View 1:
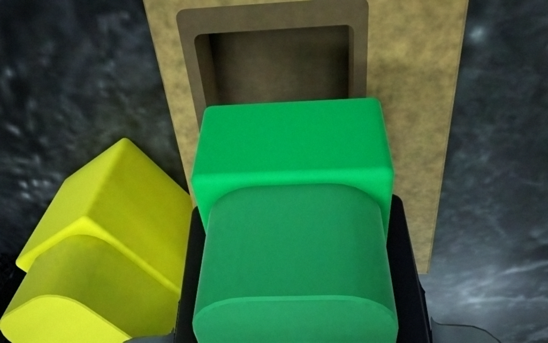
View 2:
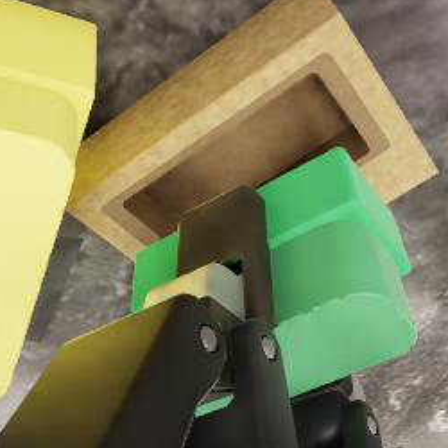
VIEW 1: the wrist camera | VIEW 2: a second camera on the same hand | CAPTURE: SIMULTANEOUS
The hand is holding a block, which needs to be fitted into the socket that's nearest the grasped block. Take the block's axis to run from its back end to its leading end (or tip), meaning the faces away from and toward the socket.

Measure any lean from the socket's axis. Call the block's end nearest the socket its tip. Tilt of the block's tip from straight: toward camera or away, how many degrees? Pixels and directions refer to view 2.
Toward, 3°

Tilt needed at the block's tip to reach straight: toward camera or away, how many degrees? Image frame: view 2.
Away, 3°

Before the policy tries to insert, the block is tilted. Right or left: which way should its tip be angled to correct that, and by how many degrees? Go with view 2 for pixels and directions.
Left, 7 degrees

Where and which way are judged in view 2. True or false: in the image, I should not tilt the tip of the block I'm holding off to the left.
False

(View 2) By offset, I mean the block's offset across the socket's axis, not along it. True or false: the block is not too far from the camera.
False
